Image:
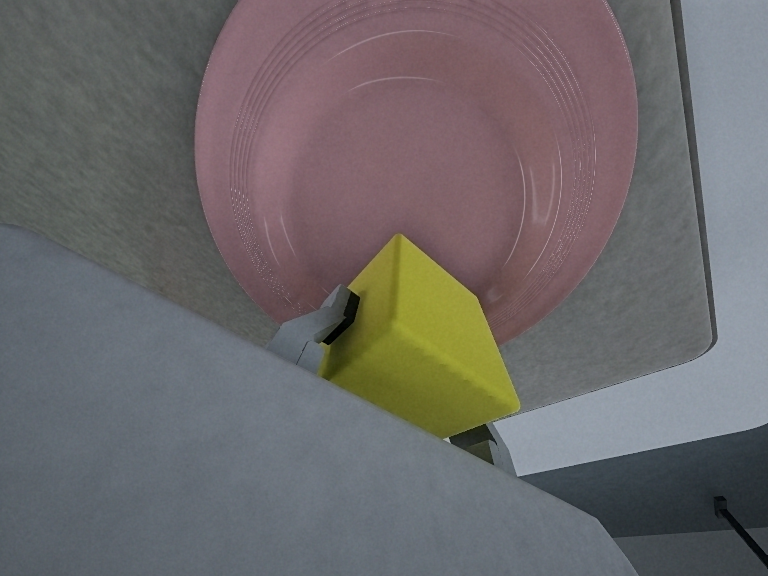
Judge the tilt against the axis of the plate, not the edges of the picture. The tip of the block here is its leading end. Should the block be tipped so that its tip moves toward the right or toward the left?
Its tip should move toward the left.
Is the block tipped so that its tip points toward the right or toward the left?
Its tip points toward the right.
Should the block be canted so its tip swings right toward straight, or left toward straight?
Left
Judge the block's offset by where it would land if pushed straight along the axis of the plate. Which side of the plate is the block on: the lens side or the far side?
the far side
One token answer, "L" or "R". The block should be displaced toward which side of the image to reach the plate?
R
